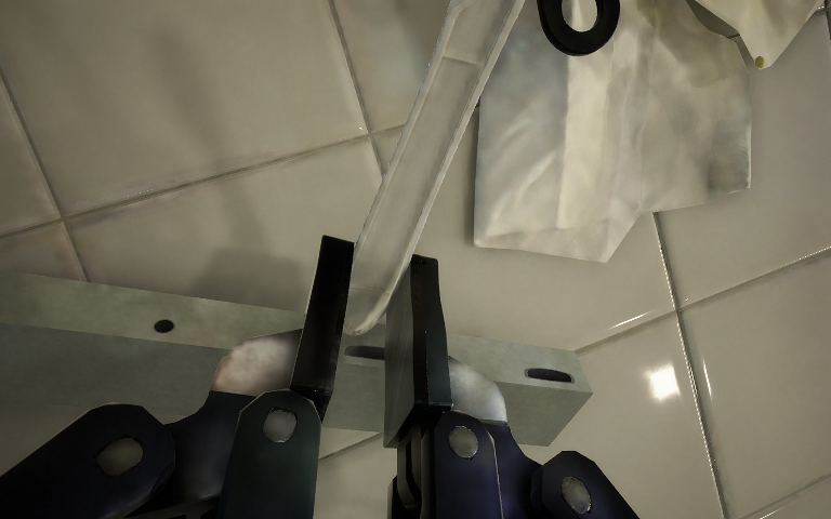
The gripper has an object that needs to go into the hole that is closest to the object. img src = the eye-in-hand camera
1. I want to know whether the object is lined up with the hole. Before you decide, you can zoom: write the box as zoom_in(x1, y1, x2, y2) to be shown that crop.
zoom_in(240, 140, 490, 390)
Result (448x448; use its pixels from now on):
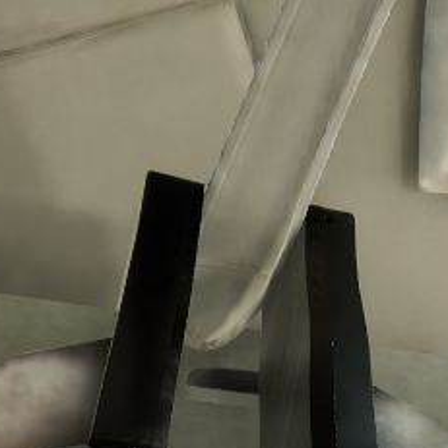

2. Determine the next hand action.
Swing the object's back end 3° left and 14° to the far side, pivoting on its leading end. Move the object 8 mm right and 2 mm to the near side. Then guide it straight in.
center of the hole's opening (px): [242, 381]
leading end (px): [201, 345]
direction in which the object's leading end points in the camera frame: [-0.29, 0.59, 0.76]
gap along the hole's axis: 3 mm
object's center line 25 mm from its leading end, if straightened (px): [237, 222]
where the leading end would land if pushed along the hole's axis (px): [197, 357]
